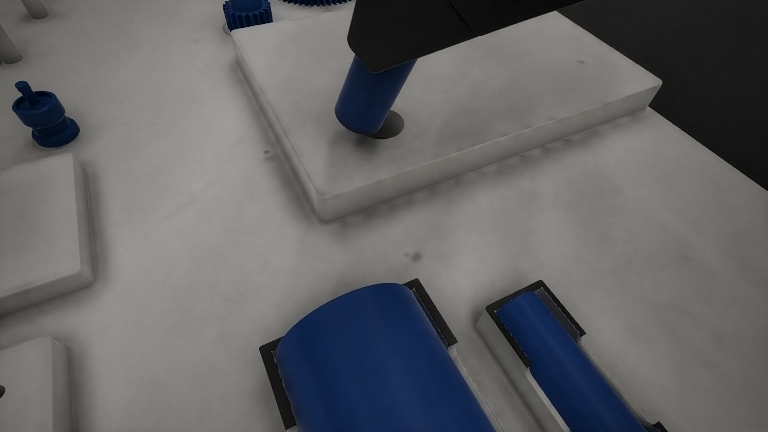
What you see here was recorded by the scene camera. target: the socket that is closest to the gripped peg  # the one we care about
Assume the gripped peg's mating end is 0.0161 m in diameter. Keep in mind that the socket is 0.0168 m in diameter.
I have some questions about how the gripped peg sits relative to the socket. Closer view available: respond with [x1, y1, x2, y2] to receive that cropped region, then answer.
[280, 30, 450, 200]
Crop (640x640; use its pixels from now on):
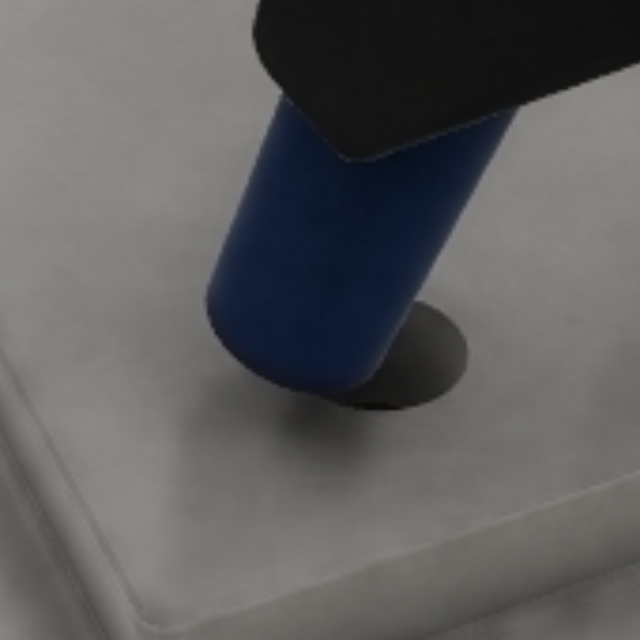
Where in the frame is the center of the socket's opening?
(376, 348)
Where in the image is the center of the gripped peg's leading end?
(293, 325)
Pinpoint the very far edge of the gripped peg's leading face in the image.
(300, 260)
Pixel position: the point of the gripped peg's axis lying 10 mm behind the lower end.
(333, 241)
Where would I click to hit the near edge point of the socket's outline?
(377, 409)
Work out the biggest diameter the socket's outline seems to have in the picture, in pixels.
182 px
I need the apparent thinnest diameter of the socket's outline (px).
116 px
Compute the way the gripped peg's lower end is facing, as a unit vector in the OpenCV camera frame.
[-0.37, 0.49, 0.79]
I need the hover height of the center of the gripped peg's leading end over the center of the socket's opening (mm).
7.3 mm
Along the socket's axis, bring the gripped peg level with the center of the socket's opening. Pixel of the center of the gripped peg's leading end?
(294, 391)
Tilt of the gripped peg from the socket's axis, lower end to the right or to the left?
Left
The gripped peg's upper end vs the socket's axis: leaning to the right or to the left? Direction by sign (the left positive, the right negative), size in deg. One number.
-19
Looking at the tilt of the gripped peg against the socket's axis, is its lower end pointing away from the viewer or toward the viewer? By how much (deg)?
Away, 7°
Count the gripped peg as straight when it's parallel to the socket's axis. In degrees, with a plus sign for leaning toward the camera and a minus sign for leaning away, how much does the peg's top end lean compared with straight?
+7°
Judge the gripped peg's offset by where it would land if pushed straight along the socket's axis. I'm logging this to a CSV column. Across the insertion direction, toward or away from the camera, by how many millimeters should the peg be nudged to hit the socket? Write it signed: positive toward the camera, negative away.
-6.4
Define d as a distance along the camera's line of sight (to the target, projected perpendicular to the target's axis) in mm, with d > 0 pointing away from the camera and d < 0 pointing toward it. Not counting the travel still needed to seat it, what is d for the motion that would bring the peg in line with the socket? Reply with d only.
6.4
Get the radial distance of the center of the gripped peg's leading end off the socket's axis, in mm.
9.8 mm
